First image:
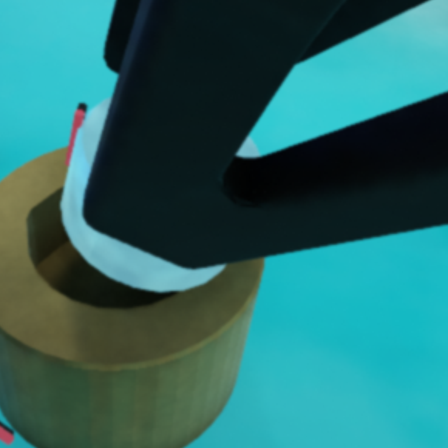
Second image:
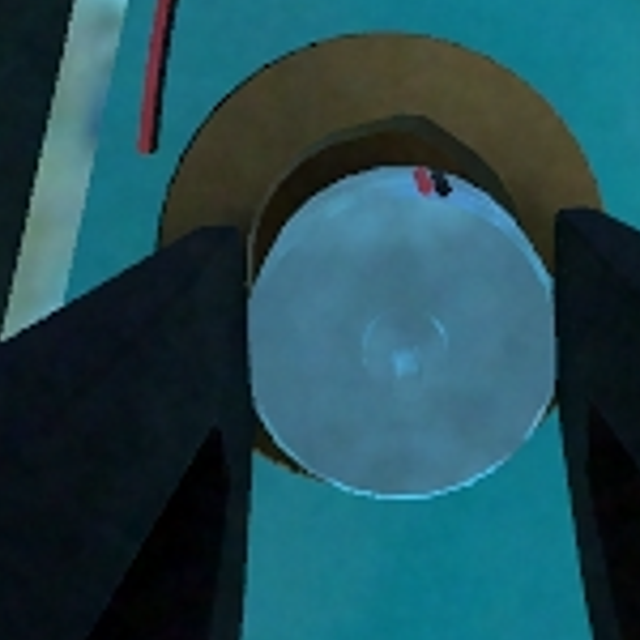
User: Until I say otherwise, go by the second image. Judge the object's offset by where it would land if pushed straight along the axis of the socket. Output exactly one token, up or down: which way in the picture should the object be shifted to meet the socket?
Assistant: up
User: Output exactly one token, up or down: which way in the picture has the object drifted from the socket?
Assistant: down
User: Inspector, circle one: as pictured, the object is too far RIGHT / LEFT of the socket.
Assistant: Right
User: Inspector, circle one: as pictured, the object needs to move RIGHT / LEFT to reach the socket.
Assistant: Left
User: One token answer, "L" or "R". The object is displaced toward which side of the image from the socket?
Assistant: R
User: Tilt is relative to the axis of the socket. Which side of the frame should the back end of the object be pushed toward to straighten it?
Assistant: Right
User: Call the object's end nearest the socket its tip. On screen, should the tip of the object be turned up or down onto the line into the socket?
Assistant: down
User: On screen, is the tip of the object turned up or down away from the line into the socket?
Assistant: up
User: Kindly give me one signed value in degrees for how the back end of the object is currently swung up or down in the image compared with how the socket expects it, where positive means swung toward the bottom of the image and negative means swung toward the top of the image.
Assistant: +12°
